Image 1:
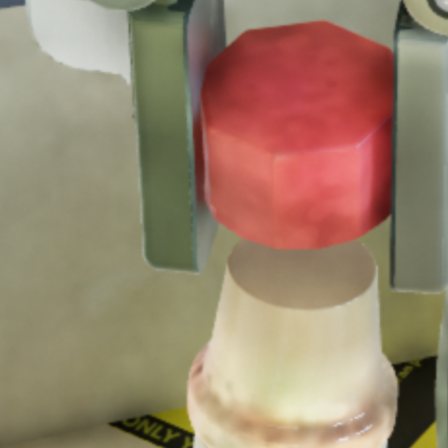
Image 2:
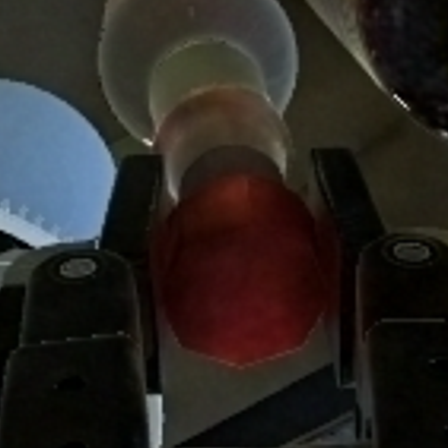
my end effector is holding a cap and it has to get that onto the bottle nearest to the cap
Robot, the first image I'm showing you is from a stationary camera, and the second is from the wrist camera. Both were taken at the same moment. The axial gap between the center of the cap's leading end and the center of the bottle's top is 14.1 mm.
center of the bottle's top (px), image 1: (302, 265)
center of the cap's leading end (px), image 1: (303, 180)
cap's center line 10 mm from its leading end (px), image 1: (301, 115)
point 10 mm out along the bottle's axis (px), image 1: (307, 197)
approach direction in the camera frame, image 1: [-0.05, 0.82, 0.57]
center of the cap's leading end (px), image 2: (239, 244)
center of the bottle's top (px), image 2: (232, 195)
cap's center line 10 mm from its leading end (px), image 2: (242, 281)
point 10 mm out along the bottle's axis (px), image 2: (238, 219)
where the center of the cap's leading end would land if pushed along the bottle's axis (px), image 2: (231, 208)
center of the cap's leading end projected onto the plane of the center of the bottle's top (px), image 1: (296, 276)

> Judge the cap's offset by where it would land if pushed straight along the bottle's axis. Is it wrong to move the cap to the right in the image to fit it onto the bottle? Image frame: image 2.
No

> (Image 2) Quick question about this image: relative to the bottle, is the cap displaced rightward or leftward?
It's displaced leftward.

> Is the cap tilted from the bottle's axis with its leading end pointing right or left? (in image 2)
right

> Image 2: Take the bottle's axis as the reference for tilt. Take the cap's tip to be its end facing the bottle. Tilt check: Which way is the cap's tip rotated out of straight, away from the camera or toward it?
The tip is rotated 6° toward the camera.

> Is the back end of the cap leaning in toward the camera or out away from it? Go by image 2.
away

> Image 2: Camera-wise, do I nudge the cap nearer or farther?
nearer

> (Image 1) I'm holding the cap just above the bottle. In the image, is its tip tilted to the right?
Yes

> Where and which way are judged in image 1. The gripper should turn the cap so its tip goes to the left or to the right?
So the tip goes to the left.
